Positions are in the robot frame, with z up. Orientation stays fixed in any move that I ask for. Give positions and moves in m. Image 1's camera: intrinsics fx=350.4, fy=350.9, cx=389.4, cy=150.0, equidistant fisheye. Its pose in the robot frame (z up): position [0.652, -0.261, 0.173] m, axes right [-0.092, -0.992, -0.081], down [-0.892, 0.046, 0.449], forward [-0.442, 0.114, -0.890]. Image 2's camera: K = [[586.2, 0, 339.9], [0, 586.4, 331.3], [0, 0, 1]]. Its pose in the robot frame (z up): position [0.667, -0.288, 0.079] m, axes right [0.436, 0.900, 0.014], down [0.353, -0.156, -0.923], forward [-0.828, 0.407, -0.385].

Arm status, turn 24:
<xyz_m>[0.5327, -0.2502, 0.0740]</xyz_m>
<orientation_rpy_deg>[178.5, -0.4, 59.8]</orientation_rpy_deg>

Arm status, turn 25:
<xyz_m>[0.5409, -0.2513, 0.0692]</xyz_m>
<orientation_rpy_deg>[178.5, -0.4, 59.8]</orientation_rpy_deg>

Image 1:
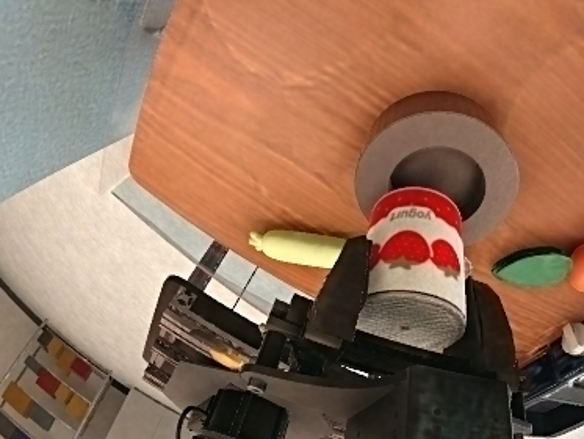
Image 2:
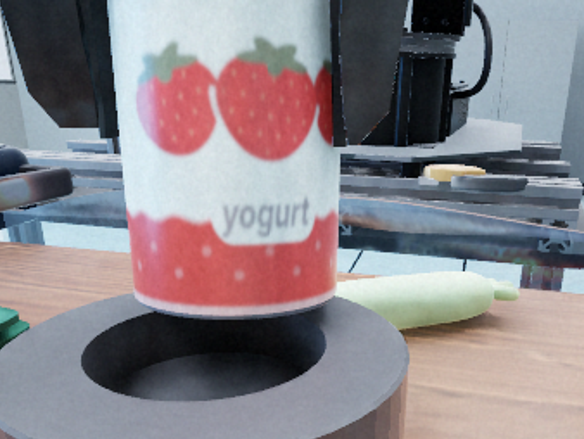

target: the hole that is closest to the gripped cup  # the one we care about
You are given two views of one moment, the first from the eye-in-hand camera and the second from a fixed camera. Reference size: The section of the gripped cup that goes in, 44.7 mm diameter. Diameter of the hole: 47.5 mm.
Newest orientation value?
[178.5, -0.4, 59.8]

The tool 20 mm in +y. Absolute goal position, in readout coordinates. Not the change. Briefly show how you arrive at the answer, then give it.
Now at [0.5409, -0.2513, 0.0692]
Move by [0.0000, 0.0200, 0.0000]
x: 0.5409 + 0.0000 = 0.5409
y: -0.2513 + 0.0200 = -0.2313
z: 0.0692 + 0.0000 = 0.0692
=> [0.5409, -0.2313, 0.0692]

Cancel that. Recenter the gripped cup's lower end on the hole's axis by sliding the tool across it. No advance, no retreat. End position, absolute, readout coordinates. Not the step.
[0.5557, -0.2622, 0.0692]
